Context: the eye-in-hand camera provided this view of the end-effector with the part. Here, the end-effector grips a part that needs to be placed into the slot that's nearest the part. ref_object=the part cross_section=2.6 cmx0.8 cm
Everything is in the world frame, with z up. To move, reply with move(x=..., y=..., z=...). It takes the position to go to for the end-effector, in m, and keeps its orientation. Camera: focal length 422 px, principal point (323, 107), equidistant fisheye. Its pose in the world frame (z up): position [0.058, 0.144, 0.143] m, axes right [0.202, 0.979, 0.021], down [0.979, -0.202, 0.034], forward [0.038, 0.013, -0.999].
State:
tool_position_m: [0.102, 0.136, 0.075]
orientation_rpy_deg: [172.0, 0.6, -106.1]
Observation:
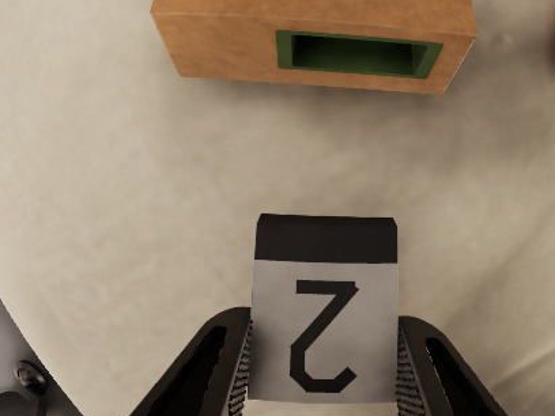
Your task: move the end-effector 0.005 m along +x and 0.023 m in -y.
move(x=0.107, y=0.113, z=0.075)
